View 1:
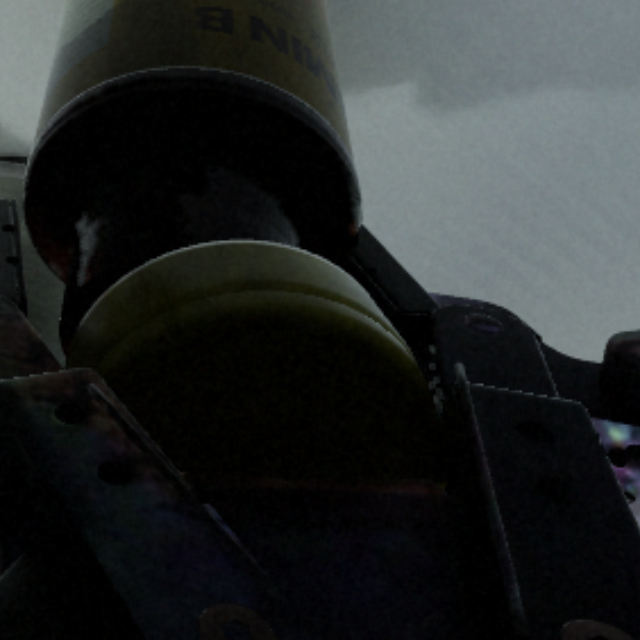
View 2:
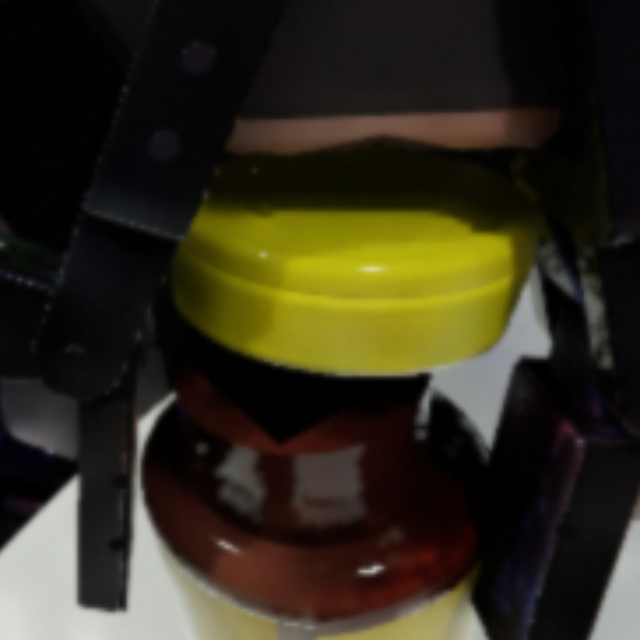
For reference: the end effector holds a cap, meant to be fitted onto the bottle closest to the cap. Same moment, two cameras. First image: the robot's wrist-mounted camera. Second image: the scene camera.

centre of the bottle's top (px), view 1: [180, 345]
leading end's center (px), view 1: [225, 378]
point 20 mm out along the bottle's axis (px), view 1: [175, 479]
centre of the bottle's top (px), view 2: [292, 362]
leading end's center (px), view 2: [327, 293]
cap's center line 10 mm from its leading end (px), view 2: [339, 224]
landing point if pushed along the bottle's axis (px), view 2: [329, 335]
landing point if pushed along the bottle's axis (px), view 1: [224, 327]

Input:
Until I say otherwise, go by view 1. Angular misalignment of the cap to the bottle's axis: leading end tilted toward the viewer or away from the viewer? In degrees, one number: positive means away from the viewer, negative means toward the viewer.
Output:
12

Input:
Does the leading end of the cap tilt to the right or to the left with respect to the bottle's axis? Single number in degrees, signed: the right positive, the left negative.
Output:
-12

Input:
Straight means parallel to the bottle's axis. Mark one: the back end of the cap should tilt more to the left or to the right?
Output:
left

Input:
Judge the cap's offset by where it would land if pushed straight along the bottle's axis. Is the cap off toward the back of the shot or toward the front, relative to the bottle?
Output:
Toward the front

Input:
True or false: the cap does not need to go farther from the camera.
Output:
False

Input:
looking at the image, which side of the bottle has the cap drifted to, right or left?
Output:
right

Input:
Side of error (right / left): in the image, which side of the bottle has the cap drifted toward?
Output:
Right
